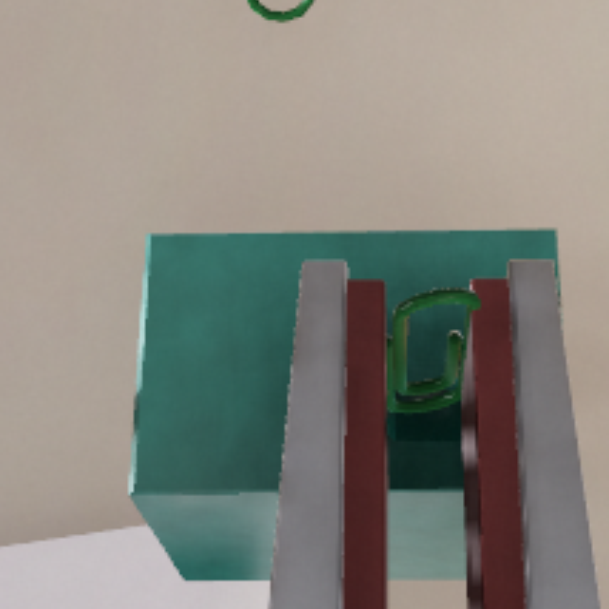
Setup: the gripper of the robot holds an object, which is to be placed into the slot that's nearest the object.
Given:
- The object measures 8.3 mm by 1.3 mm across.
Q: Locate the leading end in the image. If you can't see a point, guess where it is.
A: [425, 407]
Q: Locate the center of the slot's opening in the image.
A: [447, 414]
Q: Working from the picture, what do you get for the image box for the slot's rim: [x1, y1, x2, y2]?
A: [383, 388, 511, 440]
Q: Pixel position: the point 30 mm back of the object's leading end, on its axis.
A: [430, 295]
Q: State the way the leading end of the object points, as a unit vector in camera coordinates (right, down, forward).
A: [0.03, 0.41, 0.91]
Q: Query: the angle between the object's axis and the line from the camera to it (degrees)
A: 16.2 deg
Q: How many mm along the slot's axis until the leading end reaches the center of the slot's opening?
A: 2 mm
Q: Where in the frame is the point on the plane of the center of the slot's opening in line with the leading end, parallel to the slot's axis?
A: [425, 414]
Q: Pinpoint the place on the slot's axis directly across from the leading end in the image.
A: [447, 406]
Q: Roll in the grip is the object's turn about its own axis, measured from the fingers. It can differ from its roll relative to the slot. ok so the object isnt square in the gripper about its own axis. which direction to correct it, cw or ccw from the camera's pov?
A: cw
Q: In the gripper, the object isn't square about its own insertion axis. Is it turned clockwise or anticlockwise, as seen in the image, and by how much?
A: anticlockwise, 10.0°
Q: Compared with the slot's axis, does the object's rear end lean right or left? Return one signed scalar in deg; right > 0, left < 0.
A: 0.6
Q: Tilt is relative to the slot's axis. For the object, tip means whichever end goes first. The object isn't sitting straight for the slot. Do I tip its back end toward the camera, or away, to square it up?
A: Away
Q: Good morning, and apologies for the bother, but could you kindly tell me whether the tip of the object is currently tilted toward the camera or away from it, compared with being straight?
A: Away
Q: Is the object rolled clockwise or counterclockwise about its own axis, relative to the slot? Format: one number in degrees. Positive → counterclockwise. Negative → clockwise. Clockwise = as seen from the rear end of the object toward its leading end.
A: 9.8
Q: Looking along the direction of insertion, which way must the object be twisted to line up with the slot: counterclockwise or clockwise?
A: clockwise
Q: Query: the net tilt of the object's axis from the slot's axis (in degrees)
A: 1.9 deg
